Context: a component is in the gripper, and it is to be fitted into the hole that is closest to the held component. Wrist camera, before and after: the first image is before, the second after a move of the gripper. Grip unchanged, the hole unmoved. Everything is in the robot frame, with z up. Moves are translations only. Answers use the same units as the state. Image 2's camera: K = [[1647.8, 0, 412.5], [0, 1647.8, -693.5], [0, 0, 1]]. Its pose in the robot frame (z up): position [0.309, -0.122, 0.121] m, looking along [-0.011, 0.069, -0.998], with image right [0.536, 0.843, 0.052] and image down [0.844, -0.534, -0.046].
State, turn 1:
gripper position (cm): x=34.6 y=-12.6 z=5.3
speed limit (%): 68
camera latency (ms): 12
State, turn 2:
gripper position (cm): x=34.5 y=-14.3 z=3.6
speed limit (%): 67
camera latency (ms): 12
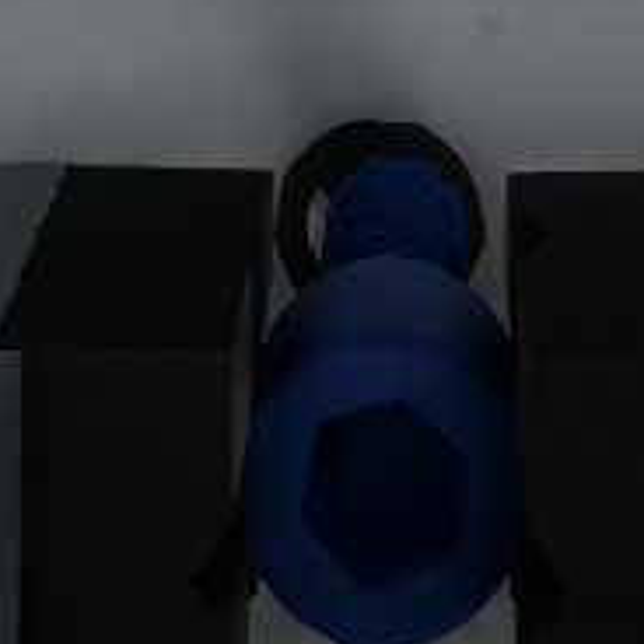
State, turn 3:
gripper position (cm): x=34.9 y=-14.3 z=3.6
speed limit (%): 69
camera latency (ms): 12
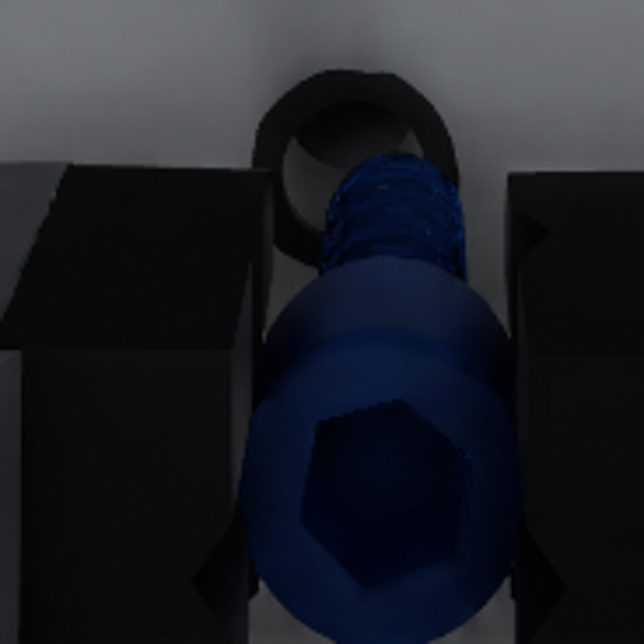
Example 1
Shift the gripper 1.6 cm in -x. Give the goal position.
x=33.3 y=-14.3 z=3.6
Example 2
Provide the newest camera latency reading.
12 ms
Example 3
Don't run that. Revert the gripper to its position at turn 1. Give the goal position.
x=34.6 y=-12.6 z=5.3
